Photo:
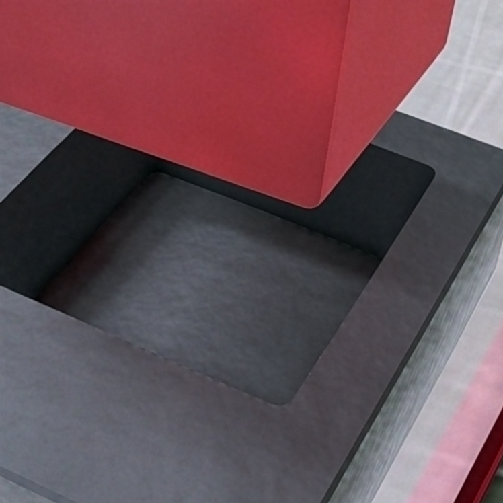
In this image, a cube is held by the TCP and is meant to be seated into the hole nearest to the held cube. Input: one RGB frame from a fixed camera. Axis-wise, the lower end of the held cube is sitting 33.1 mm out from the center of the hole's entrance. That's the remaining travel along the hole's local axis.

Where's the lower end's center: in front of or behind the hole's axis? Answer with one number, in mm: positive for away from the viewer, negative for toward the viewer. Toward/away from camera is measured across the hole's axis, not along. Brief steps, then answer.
Lower end at (218, 69), hole at (205, 212)
Gap along the axis ≈ 33.1 mm
Pushed straight in, it lands at (220, 192)
Its miss has a component of 19.2 px away from the viewer
Scale that way ≈ 3.26 px/mm
Offset = 19.2 / 3.26 = 5.9 mm
Final answer: 5.9
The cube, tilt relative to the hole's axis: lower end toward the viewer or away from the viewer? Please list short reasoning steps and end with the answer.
Lower end at (218, 69)
10 mm back along its center line: (221, 22)
If it were straight, that would be at (217, 26)
The difference has a component of 5.0 px away from the viewer
At about 3.22 px/mm, that's 5.0 / 3.22 = 1.6 mm
Its top leans asin(1.6 / 10) = 9° that way, so its lower end points toward the viewer
Final answer: Toward
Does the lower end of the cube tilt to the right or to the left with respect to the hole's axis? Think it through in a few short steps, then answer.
Lower end at (218, 69)
10 mm back along its center line: (221, 22)
If it were straight, that would be at (217, 26)
The difference has a component of 4.1 px to the right
At about 5.31 px/mm, that's 4.1 / 5.31 = 0.8 mm
Its top leans asin(0.8 / 10) = 5° that way, so its lower end points to the left
Final answer: Left
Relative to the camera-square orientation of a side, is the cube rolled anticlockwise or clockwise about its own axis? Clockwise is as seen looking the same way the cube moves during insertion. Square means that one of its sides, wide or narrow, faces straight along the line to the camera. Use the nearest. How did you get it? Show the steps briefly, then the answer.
Across its lower end, its midline runs from (58, 17) to (388, 125)
Square to the camera, that would run from (30, 51) to (398, 87)
So it's rolled about 25° clockwise
Final answer: Clockwise
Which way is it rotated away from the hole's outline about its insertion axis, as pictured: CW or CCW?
CCW
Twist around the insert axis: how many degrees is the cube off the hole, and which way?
3°, counterclockwise
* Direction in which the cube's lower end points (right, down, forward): [-0.13, 0.74, 0.66]
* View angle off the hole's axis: 45 degrees
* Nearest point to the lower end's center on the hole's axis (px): (201, 89)
